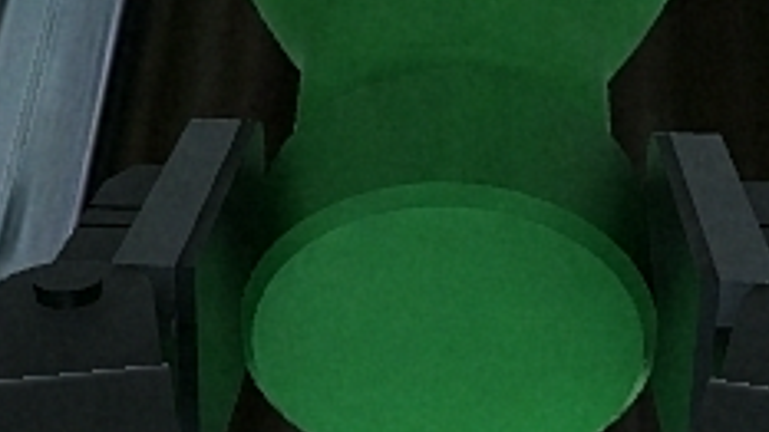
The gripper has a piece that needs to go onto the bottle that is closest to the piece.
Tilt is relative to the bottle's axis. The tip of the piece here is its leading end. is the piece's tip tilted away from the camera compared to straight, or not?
yes
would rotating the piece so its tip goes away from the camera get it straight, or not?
no
